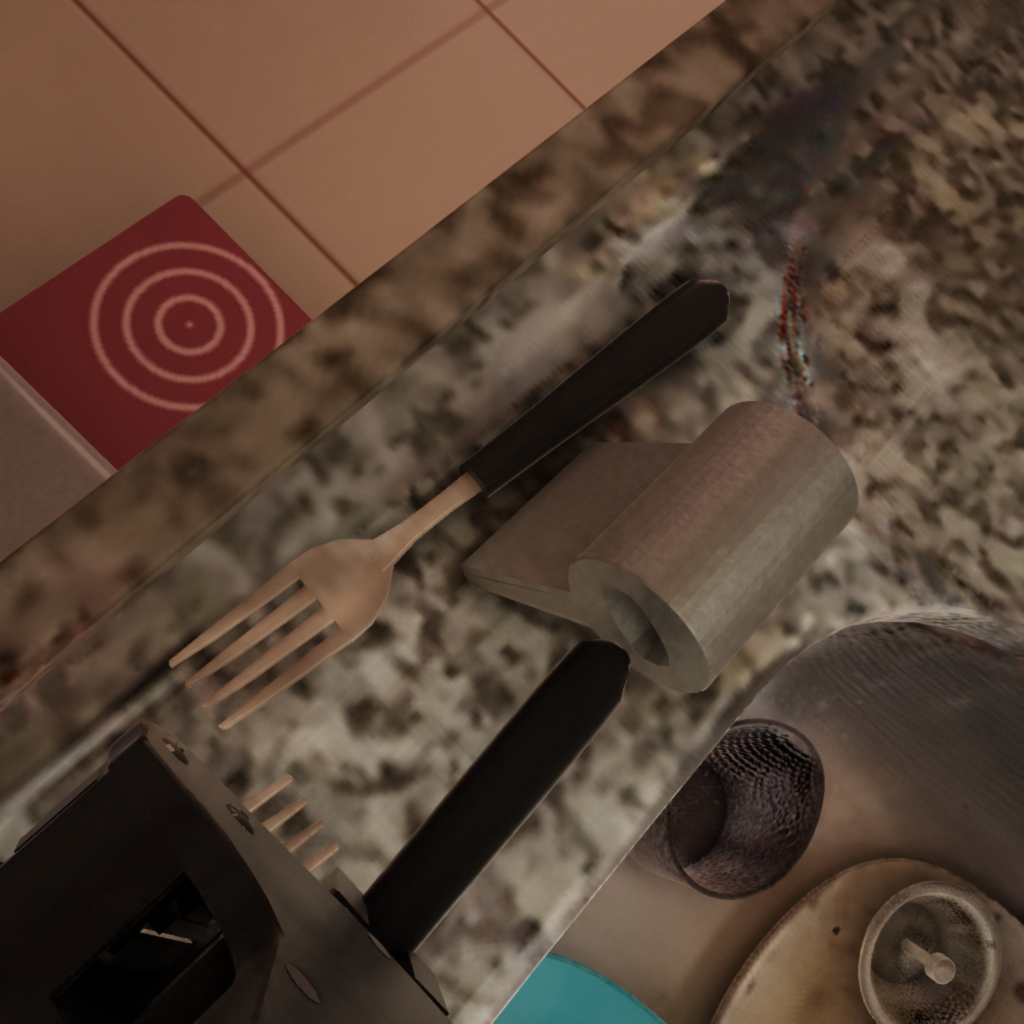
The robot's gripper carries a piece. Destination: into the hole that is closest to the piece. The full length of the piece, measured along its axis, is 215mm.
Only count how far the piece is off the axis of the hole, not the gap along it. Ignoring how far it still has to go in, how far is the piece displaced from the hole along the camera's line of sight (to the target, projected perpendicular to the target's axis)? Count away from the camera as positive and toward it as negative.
+7 mm

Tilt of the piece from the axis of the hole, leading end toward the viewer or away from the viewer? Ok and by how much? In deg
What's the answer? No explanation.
Away, 15°

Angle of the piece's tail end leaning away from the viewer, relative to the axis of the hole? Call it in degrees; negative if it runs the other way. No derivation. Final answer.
-15

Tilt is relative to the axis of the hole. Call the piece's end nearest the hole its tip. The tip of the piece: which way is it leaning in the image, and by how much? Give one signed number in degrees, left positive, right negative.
2°

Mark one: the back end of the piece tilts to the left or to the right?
right

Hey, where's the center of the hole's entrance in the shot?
(635, 627)

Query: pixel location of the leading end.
(613, 655)

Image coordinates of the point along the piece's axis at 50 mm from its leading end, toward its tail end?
(466, 832)

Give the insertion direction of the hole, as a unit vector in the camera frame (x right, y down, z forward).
[0.67, -0.63, 0.39]

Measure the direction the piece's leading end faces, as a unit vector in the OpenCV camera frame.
[0.58, -0.53, 0.62]

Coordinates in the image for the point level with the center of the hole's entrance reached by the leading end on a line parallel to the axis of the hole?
(628, 638)

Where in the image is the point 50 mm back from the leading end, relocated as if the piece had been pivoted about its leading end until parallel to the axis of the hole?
(443, 838)
